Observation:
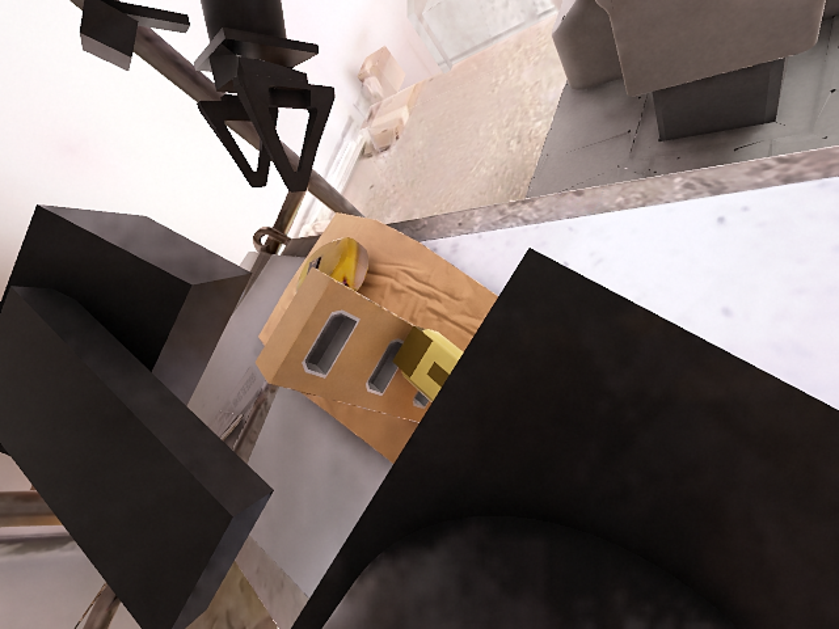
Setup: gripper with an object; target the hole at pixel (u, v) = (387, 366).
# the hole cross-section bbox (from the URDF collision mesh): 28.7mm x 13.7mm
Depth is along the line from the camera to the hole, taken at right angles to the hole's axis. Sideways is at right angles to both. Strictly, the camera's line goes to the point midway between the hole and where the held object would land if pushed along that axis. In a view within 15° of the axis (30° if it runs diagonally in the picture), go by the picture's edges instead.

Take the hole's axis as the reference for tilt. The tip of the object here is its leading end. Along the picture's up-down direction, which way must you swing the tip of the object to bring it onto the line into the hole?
Downward
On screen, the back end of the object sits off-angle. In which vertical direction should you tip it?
Up
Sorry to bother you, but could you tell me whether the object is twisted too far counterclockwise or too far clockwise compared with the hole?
Counterclockwise
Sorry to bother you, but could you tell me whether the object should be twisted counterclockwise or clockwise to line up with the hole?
Clockwise
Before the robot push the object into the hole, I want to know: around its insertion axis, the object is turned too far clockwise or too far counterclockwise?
Too far counterclockwise
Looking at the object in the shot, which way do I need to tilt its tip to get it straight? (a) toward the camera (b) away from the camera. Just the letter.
b
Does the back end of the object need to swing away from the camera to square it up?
No
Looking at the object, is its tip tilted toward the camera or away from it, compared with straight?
toward
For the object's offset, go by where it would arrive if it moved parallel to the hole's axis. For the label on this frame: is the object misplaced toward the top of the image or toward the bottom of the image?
Top
